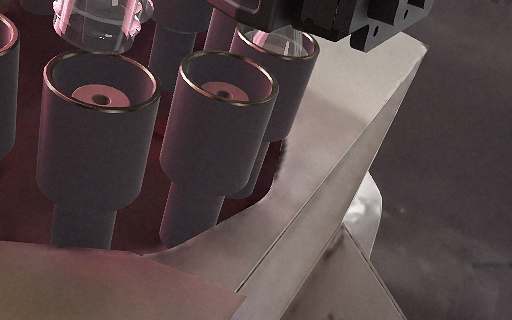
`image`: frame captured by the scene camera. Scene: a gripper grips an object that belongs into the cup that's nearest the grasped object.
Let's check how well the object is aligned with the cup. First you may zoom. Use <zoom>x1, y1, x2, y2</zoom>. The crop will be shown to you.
<zoom>0, 0, 270, 270</zoom>
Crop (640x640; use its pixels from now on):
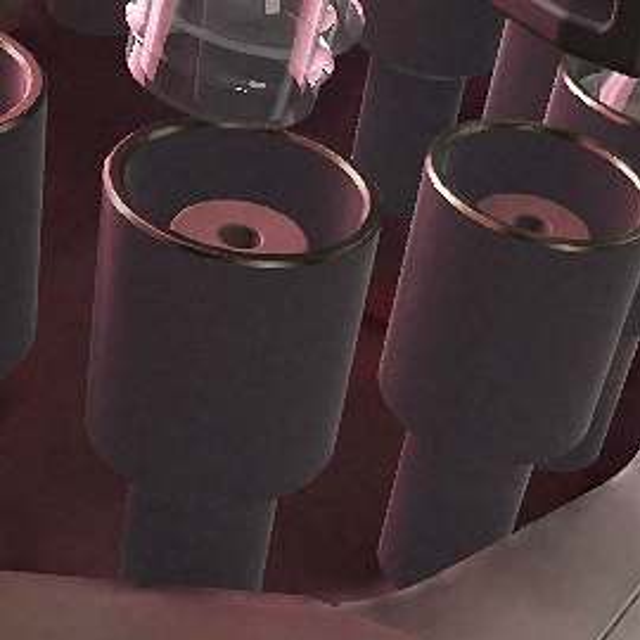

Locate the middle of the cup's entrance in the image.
(248, 183)

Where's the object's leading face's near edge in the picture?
(214, 123)

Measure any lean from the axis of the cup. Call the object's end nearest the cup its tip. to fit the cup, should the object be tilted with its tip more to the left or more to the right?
right

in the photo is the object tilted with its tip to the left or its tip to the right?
left

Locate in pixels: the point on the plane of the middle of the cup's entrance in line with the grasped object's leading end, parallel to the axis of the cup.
(209, 180)

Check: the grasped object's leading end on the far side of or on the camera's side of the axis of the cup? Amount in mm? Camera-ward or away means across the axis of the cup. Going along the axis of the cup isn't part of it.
Camera's side, 1 mm

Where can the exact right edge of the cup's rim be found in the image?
(367, 203)

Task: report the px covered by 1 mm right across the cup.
7.3

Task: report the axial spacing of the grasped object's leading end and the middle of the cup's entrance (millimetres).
17 mm

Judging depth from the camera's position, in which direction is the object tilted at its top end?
Toward the camera's position

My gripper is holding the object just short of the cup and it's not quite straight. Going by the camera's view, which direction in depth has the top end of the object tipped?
Toward the camera

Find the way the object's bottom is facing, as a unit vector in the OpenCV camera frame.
[-0.36, 0.74, 0.57]

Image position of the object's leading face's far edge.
(230, 32)

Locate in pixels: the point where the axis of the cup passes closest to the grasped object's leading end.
(263, 80)

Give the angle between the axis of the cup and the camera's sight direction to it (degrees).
59°

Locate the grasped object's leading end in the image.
(222, 75)
